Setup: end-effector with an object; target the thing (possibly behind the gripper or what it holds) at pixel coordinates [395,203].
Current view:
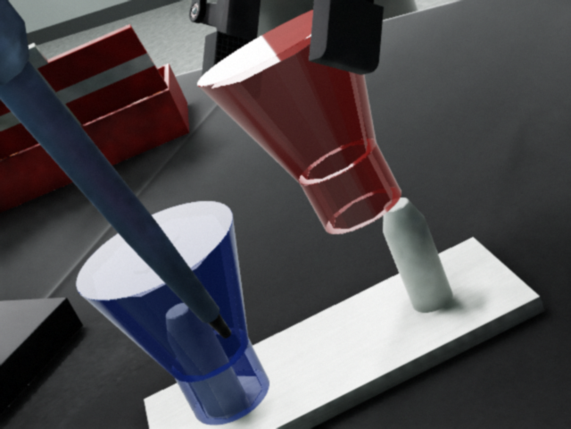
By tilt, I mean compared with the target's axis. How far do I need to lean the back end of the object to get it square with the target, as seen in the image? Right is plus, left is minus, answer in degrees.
6°
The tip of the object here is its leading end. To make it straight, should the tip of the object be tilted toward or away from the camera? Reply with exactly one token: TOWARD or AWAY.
AWAY
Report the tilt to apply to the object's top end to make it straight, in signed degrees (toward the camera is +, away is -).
+7°
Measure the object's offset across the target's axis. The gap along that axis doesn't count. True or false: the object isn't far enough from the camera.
True
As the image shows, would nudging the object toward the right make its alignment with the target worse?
No
